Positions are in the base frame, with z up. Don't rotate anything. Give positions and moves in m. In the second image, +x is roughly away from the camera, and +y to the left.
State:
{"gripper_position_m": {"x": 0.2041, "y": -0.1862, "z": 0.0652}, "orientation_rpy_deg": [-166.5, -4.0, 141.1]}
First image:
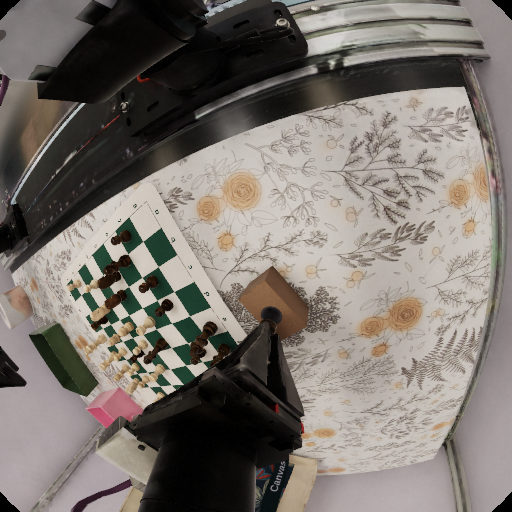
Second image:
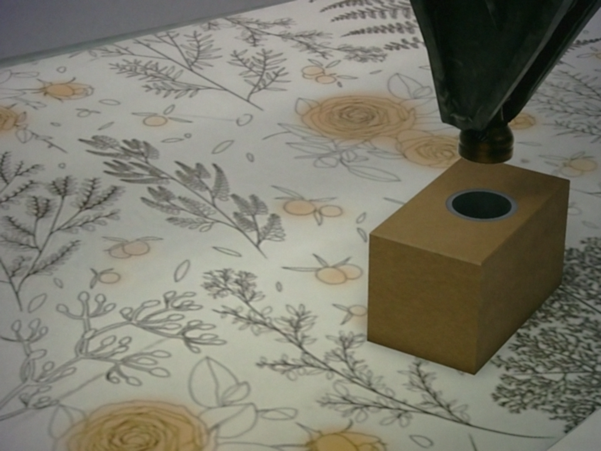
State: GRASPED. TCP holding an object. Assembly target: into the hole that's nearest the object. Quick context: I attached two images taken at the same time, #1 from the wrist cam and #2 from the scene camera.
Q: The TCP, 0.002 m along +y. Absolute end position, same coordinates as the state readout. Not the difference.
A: {"x": 0.2041, "y": -0.1842, "z": 0.0652}
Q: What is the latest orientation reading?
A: [-166.5, -4.0, 141.1]
